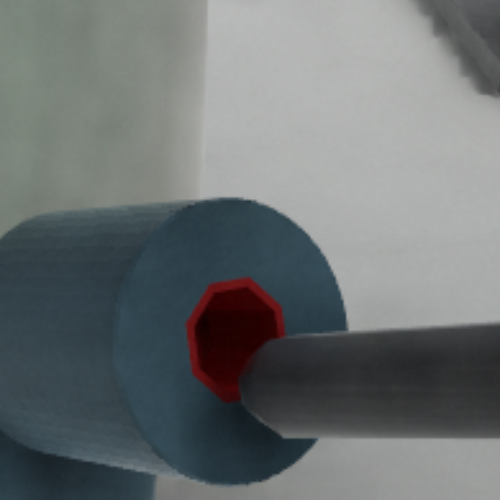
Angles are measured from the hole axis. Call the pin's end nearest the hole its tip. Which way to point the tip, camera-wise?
Away from the camera.

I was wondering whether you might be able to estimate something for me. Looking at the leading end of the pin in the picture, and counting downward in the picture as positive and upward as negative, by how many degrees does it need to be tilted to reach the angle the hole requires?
-4°

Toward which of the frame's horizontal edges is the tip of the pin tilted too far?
Toward the bottom edge

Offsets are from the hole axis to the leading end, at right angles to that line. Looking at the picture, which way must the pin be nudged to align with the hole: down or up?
Up

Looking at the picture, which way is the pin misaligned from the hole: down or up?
Down

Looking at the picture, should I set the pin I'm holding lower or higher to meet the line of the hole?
higher
